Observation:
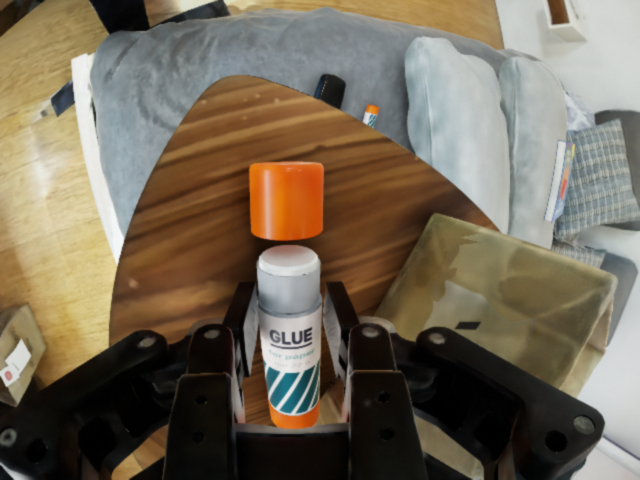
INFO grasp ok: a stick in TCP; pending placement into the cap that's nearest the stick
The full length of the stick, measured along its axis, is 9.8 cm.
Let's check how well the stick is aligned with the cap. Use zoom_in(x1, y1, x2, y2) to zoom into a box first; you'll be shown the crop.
zoom_in(180, 210, 420, 450)
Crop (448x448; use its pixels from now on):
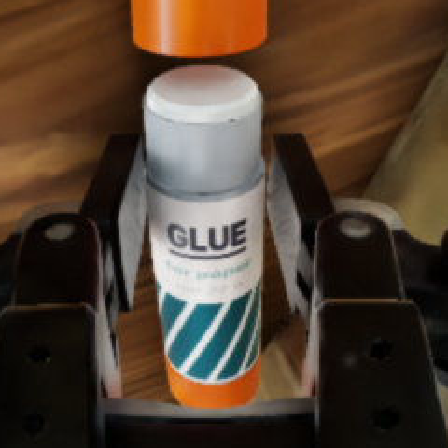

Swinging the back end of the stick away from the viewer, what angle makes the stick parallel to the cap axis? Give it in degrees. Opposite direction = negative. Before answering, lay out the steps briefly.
Leading end at (202, 83)
50 mm back along its center line: (208, 268)
If it were straight, that would be at (209, 275)
The difference has a component of 7.2 px away from the viewer
At about 2.56 px/mm, that's 7.2 / 2.56 = 2.8 mm
Its back end leans asin(2.8 / 50) = 3° that way, so its leading end points toward the viewer
Answer: -3

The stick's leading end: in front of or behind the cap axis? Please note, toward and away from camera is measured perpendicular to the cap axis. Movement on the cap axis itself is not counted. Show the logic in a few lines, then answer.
Leading end at (202, 83), cap at (199, 36)
Gap along the axis ≈ 8.7 mm
Pushed straight in, it lands at (201, 41)
Its miss has a component of 5.0 px toward the viewer
Scale that way ≈ 1.35 px/mm
Offset = 5.0 / 1.35 = 3.7 mm
Answer: In front

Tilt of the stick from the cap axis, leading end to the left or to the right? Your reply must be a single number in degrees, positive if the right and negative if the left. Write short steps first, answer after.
Leading end at (202, 83)
50 mm back along its center line: (208, 268)
If it were straight, that would be at (209, 275)
The difference has a component of 0.1 px to the left
At about 4.09 px/mm, that's 0.1 / 4.09 = 0.0 mm
Its back end leans asin(0.0 / 50) = 0° that way
Answer: 0

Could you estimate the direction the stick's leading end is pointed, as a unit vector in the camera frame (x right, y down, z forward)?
[0.02, -0.94, -0.35]

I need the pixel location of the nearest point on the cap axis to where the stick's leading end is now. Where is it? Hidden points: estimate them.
(200, 76)
